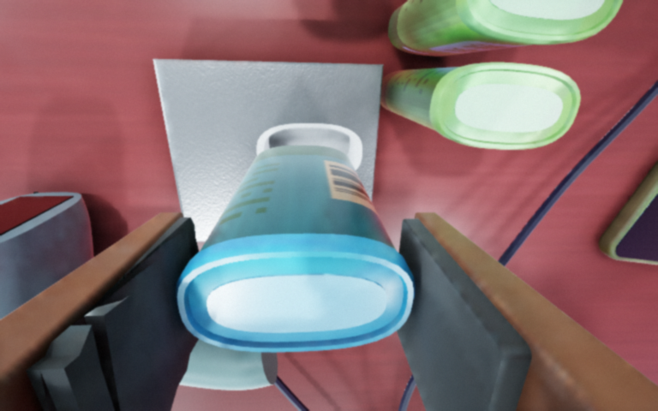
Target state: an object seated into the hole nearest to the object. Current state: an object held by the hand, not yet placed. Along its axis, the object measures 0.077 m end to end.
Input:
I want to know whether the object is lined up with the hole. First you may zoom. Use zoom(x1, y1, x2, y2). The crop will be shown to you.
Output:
zoom(160, 90, 480, 410)
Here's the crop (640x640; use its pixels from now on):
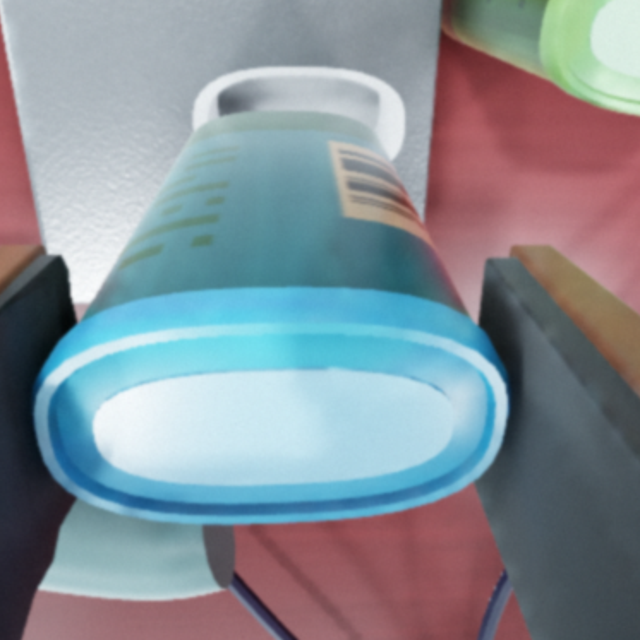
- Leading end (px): x=285, y=163
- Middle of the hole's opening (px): x=300, y=126
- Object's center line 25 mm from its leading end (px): x=284, y=208
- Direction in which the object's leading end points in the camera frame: [-0.07, -0.39, 0.92]
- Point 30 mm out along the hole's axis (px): x=301, y=167
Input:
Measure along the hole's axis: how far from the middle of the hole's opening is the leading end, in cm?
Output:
Can't tell exactly from nearly end-on: about 0.80 to 2.30 cm. A look from the side would help.
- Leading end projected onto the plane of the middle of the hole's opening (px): x=286, y=141
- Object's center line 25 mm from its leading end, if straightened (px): x=283, y=209
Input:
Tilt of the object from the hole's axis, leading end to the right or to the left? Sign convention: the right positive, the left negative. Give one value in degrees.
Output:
0
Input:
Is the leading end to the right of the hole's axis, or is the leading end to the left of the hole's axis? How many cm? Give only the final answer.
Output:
0.31 cm left
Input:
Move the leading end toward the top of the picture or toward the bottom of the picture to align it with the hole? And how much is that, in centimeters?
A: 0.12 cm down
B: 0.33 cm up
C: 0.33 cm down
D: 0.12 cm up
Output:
B
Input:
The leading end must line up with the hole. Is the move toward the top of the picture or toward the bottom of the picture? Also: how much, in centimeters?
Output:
0.33 cm up
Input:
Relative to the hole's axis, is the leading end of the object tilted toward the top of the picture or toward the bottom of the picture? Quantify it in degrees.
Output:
0°
